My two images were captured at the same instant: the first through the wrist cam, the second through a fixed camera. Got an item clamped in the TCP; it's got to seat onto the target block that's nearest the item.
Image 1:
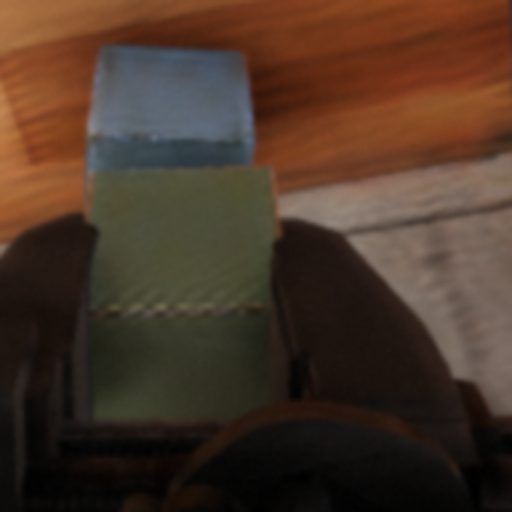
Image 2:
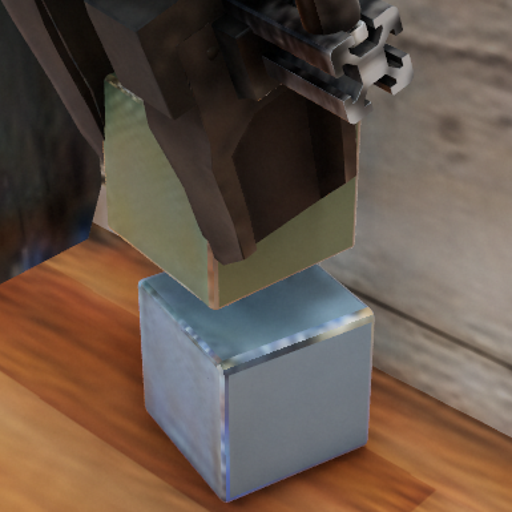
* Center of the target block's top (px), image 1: (165, 203)
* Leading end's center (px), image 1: (185, 235)
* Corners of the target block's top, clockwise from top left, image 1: (85, 132), (255, 142), (240, 269), (82, 260)
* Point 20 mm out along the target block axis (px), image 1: (163, 290)
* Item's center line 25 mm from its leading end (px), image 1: (183, 359)
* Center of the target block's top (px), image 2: (253, 293)
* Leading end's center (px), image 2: (230, 238)
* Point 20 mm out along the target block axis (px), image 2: (253, 191)
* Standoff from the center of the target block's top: 9.9 mm
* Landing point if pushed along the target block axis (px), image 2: (231, 287)
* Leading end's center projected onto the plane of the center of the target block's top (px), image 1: (186, 195)
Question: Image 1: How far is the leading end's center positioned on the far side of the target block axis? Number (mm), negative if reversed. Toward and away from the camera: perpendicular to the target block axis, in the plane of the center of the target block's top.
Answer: -2.1
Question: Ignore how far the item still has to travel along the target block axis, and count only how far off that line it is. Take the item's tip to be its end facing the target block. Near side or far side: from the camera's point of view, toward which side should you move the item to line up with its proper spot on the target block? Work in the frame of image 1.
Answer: Far side
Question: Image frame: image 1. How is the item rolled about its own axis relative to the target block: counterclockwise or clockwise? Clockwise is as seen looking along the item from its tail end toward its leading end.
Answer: Counterclockwise
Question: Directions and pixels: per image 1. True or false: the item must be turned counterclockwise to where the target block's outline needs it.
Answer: False
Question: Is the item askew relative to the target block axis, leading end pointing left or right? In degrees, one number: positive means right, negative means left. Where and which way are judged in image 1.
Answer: 0
